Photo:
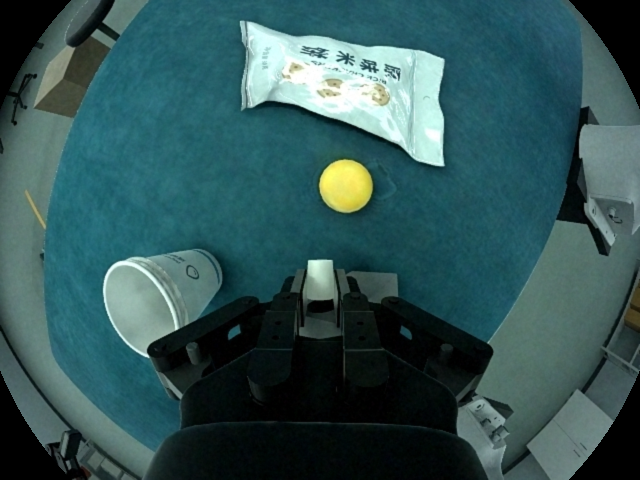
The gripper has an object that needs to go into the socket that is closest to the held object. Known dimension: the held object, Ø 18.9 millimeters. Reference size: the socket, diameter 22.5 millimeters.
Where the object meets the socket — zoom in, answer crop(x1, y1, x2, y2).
crop(280, 250, 380, 350)
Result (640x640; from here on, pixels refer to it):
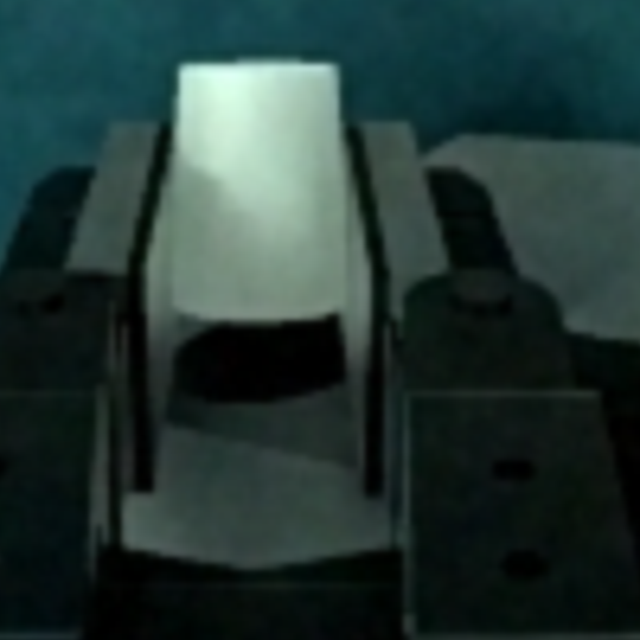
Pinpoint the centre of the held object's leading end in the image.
x=260, y=302
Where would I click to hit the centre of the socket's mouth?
x=270, y=354
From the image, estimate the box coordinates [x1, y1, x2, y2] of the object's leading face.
[168, 284, 352, 322]
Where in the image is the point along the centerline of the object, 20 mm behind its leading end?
x=258, y=109
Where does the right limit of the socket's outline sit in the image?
x=377, y=337
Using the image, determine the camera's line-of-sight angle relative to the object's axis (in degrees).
78°
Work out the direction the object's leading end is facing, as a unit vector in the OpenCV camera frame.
[0.01, 1.00, -0.03]
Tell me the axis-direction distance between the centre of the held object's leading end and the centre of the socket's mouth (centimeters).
0.60 cm
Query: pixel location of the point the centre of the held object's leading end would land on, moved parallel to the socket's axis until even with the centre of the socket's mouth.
x=268, y=355
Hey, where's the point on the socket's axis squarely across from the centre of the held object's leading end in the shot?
x=262, y=301
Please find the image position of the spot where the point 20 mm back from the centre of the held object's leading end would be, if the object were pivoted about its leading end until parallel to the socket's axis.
x=231, y=117
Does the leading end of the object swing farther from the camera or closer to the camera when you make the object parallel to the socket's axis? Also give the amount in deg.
farther, 10°
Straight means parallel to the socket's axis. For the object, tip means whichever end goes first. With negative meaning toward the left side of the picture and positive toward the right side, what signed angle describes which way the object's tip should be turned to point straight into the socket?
+8°
